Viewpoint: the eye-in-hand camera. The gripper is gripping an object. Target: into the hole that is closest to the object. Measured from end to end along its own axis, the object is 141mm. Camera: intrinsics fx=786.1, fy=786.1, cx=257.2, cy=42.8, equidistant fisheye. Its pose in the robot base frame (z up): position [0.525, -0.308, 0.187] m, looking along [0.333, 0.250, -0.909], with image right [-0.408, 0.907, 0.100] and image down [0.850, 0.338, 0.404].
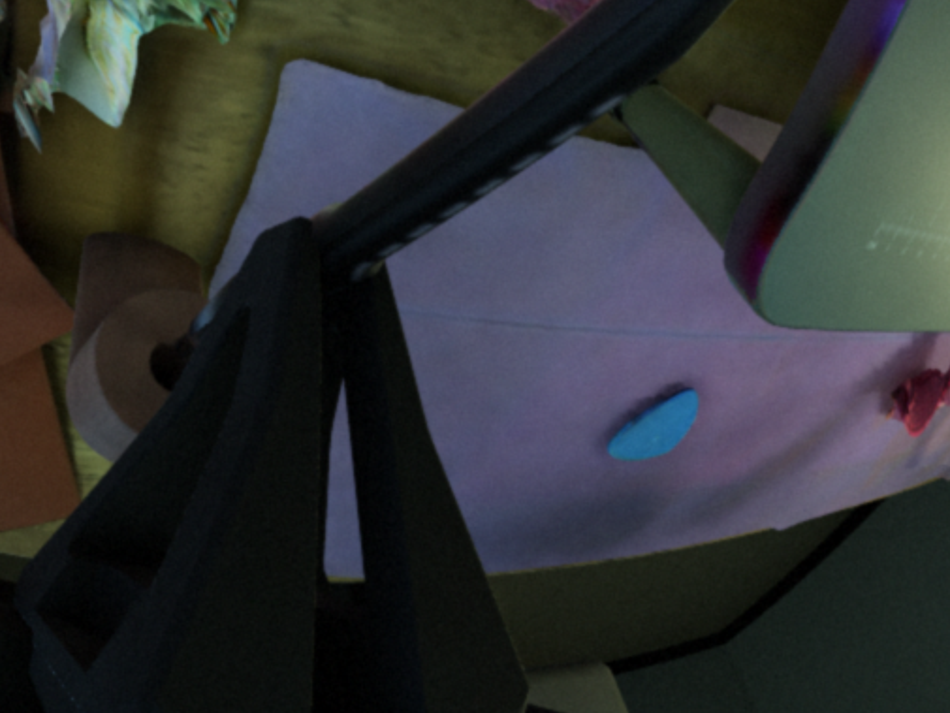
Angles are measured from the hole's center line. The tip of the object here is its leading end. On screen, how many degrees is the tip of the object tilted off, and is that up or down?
3°, up
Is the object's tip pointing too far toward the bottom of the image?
No
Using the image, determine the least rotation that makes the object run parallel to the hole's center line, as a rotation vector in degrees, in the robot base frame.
[1, -3, 3]
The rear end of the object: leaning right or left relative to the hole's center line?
right
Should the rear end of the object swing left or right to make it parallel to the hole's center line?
left
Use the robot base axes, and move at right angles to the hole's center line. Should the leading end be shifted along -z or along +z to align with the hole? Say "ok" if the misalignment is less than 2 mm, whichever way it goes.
+z
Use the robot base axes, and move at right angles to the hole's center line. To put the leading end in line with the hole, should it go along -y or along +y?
-y
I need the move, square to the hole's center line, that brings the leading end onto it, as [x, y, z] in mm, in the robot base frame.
[1.6, -0.6, 3.5]
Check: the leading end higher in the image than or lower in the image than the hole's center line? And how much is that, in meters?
higher, 0.004 m
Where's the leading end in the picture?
[187, 347]
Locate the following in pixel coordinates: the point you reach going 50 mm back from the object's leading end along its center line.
[304, 273]
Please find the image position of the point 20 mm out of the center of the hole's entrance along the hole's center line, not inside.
[212, 338]
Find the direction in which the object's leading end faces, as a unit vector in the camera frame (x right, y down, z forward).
[-0.46, 0.55, 0.69]
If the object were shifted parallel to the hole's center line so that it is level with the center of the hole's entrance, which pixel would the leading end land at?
[183, 350]
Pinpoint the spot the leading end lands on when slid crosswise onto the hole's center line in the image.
[182, 362]
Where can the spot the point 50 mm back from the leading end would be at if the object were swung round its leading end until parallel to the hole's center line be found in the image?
[289, 256]
